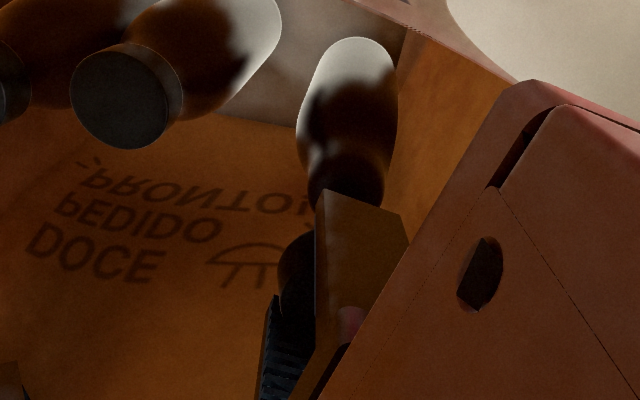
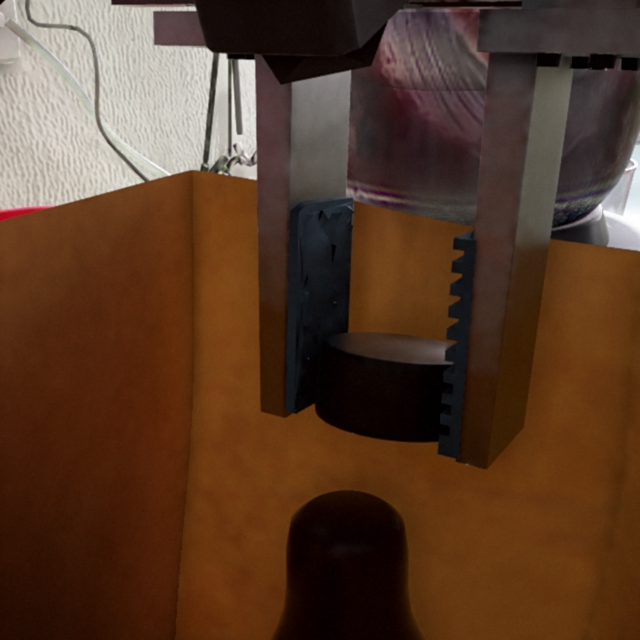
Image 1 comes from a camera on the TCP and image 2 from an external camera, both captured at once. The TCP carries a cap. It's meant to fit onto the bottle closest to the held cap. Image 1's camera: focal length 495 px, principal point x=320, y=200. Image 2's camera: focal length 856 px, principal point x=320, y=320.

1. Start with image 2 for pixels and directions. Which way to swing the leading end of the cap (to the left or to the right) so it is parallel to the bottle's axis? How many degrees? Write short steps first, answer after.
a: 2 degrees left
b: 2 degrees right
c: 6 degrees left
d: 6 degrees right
Leading end at x=391, y=418
10 mm back along its center line: x=396, y=370
If it were straight, that would be at x=392, y=374
The difference has a component of 4.9 px to the right
At about 5.03 px/mm, that's 4.9 / 5.03 = 1.0 mm
Its tail end leans asin(1.0 / 10) = 6° that way, so its leading end points to the left
=> d

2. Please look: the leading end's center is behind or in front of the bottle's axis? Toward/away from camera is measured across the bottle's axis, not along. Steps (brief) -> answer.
Image 2: leading end at x=391, y=418, bottle at x=346, y=512
Image 1: leading end at x=329, y=267, bottle at x=344, y=200
Let g be the gap along the axis, d the offset away from image 2's camera, and s the offset to the right in image 2
s ≈ 9.3 mm
In image 2 it looks 18.6 mm out along the axis: 0.83 g + 0.56 d - 0.02 s = 18.6
In image 1 it looks -2.5 mm across the axis (right is positive): 0.99 d + 0.14 s = -2.5
Solving: g = 25.2 mm, d = -3.8 mm
=> in front

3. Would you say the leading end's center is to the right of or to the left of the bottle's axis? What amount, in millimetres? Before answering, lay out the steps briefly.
Leading end at x=391, y=418, bottle at x=346, y=512
Gap along the axis ≈ 25.3 mm
Pushed straight on, it lands at x=390, y=523
Its miss has a component of 43.3 px to the right
Scale that way ≈ 4.64 px/mm
Offset = 43.3 / 4.64 = 9.3 mm
=> right, 9.3 mm

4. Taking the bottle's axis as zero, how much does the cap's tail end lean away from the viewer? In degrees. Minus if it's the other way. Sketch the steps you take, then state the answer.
Leading end at x=391, y=418
10 mm back along its center line: x=396, y=370
If it were straight, that would be at x=392, y=374
The difference has a component of 4.5 px away from the viewer
At about 2.13 px/mm, that's 4.5 / 2.13 = 2.1 mm
Its tail end leans asin(2.1 / 10) = 12° that way, so its leading end points toward the viewer
=> 12
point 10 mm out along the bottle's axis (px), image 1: x=343, y=215
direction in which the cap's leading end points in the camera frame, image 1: [-0.13, -0.53, 0.84]
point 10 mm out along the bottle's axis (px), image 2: x=346, y=473
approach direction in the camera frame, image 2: [0.02, 0.93, 0.37]
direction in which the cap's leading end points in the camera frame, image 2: [-0.09, 0.98, 0.17]
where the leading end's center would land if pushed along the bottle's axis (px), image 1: x=334, y=224

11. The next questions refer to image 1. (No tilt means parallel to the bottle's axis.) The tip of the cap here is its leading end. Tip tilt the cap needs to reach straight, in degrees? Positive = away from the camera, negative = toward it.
+4°
